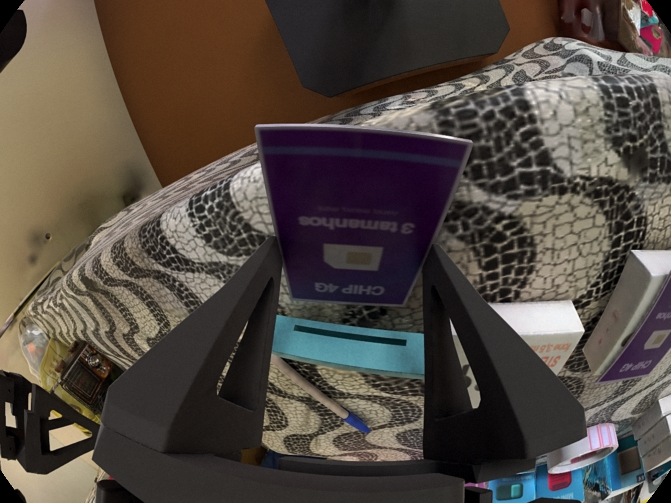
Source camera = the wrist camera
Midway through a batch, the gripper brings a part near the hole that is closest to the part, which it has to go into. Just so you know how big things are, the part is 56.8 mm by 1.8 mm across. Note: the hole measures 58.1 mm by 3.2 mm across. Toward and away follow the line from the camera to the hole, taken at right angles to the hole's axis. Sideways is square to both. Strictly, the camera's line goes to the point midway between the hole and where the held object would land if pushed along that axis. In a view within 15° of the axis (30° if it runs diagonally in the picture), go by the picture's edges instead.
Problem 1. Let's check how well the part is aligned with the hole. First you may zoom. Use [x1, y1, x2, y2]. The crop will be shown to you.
[180, 60, 480, 360]
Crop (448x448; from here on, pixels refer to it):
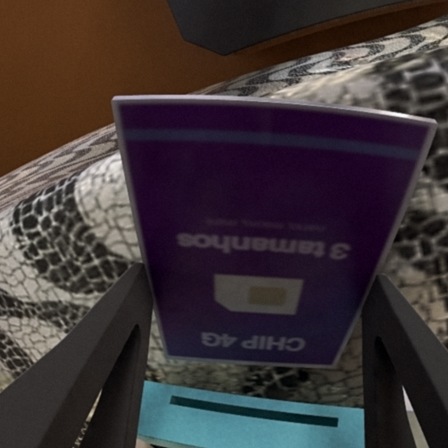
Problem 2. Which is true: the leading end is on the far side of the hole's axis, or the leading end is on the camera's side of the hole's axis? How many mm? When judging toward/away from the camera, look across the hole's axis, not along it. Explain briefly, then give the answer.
Leading end at [250, 362], hole at [250, 412]
Gap along the axis ≈ 6.4 mm
Pushed straight in, it lands at [253, 369]
Its miss has a component of 37.4 px away from the camera
Scale that way ≈ 2.76 px/mm
Offset = 37.4 / 2.76 = 13.6 mm
Final answer: Far side, 13.6 mm
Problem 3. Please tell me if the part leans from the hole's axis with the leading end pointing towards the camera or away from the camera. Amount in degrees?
Towards, 1°
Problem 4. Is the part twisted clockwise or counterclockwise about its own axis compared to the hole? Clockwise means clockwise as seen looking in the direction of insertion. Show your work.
Across its leading end, its midline runs from [166, 356] to [334, 366]
Matched to the hole, that would run from [168, 346] to [333, 377]
So it's rolled about 8° counterclockwise
Final answer: Counterclockwise
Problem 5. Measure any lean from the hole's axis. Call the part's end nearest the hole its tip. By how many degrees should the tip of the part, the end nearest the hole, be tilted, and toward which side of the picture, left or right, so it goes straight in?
14° to the right
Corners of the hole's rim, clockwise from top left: [171, 395], [338, 417], [337, 427], [169, 403]
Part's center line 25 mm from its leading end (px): [255, 321]
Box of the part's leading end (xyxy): [165, 354, 334, 368]
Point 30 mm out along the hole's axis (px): [234, 386]
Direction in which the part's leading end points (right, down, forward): [-0.02, 0.61, 0.79]
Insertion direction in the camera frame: [0.19, 0.51, 0.84]
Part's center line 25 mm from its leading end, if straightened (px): [237, 331]
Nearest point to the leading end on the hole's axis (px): [247, 407]
